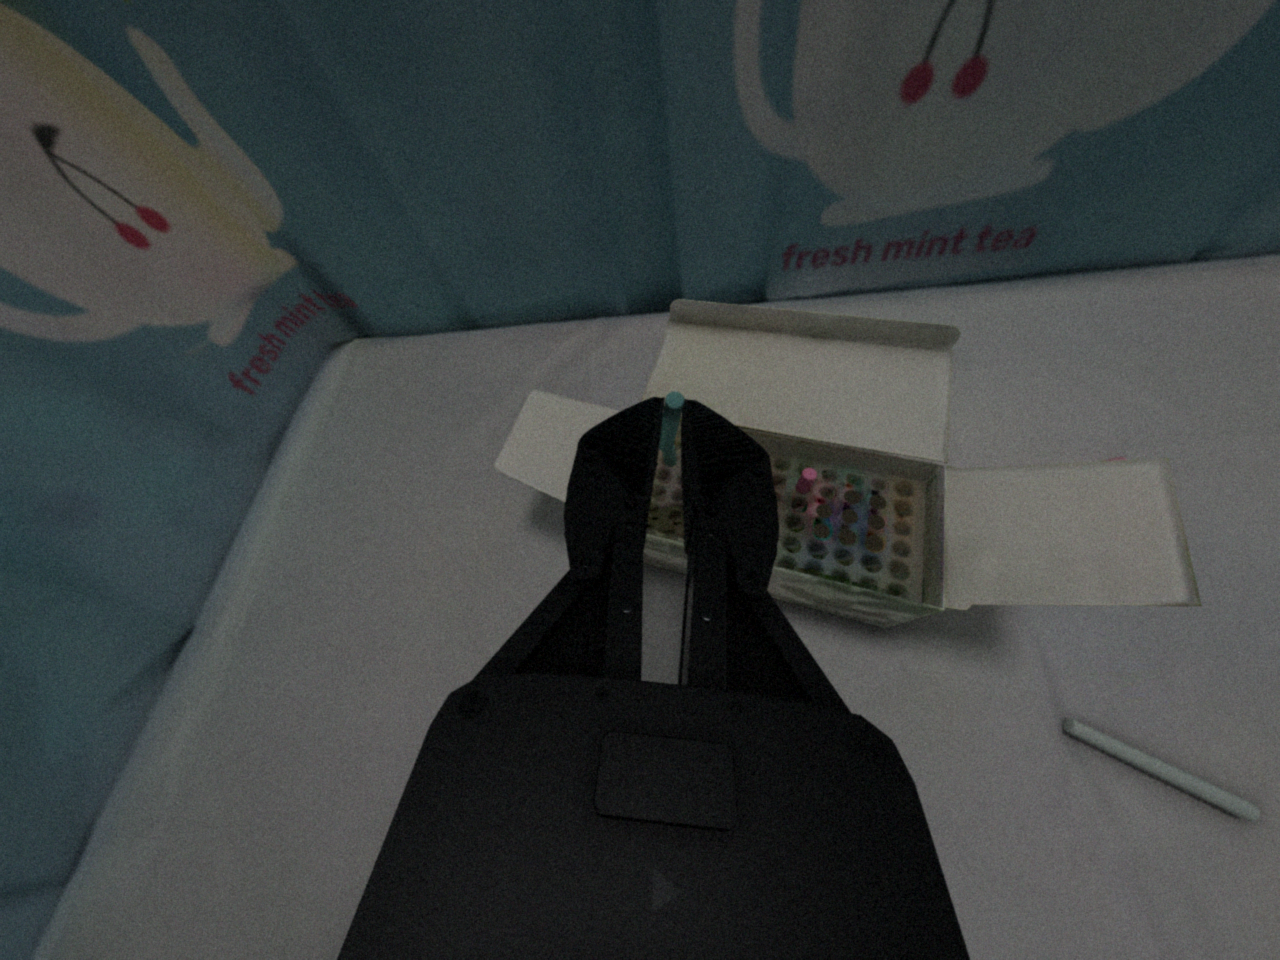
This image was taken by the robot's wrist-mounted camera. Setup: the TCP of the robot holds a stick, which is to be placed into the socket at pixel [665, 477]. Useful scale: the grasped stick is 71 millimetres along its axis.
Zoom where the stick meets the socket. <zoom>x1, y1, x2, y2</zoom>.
<zoom>590, 390, 710, 510</zoom>
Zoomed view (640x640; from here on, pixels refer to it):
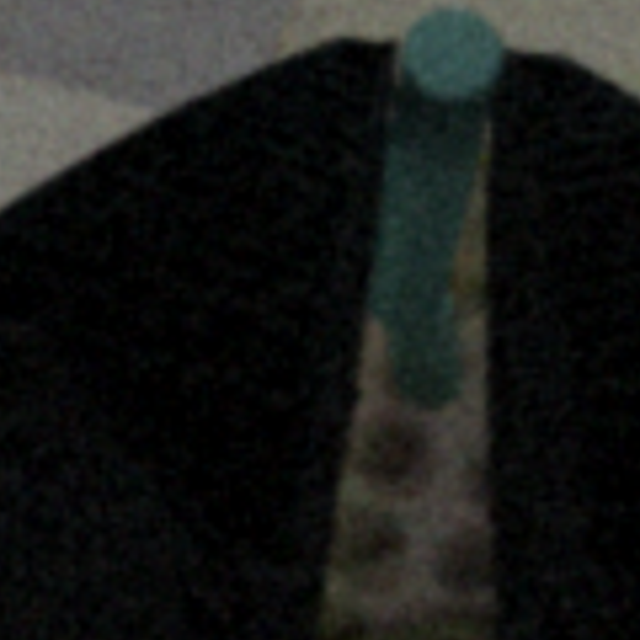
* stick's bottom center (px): [405, 295]
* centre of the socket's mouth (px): [402, 467]
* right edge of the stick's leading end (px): [443, 288]
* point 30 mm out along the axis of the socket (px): [376, 344]
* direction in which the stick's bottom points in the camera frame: [0.01, 0.18, 0.98]
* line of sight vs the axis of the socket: 27 degrees
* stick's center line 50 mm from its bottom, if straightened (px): [353, 9]
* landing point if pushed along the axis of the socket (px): [426, 411]
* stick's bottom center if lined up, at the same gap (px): [378, 355]
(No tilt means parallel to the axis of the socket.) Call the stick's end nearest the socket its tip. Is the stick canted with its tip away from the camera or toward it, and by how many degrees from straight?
Tip away from the camera, 16°
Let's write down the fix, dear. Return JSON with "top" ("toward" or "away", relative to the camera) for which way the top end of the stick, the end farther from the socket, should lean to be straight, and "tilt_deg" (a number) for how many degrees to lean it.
{"top": "away", "tilt_deg": 16}
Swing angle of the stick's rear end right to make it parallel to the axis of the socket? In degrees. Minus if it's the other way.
-5
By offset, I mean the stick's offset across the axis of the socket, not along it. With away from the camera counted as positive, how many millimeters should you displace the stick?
-6.8 mm
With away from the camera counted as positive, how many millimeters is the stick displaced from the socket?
6.8 mm
